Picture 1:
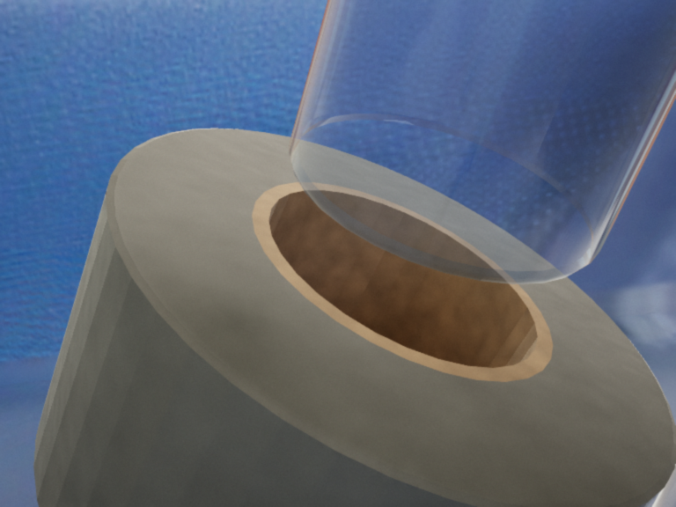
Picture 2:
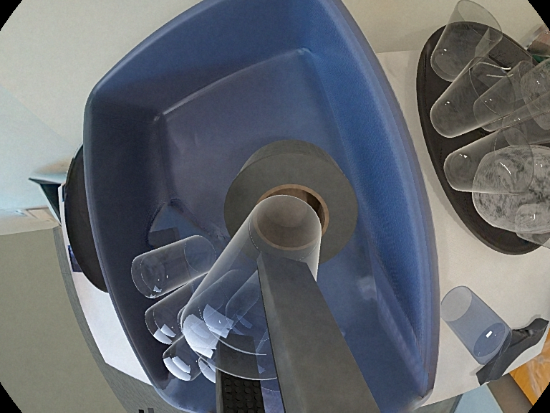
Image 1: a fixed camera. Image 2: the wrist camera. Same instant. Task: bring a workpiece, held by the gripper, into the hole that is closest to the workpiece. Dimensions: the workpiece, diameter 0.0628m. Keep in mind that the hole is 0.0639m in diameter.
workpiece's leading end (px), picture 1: [442, 188]
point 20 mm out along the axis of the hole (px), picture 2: [290, 231]
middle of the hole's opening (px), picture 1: [406, 266]
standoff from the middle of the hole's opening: 21.3 mm

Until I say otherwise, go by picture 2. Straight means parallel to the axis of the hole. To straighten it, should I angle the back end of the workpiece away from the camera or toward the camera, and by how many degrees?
Away from the camera, 9 degrees

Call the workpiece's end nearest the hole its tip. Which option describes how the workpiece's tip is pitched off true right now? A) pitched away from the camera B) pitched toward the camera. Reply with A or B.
A
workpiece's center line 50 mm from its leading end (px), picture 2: [272, 261]
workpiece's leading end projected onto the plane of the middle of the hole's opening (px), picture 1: [396, 274]

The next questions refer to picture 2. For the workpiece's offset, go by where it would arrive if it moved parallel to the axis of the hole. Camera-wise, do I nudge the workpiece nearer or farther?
farther
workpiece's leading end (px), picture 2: [284, 230]
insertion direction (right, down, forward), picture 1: [-0.40, 0.81, 0.42]
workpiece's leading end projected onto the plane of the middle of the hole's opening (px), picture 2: [284, 218]
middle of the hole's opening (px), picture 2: [290, 220]
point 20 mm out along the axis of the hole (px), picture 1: [448, 189]
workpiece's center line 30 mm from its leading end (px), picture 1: [498, 39]
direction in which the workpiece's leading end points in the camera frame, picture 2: [0.19, -0.30, 0.93]

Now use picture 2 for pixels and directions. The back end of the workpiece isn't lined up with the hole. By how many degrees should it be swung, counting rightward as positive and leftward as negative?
+7°

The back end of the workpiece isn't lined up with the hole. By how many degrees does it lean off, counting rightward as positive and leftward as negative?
-7°
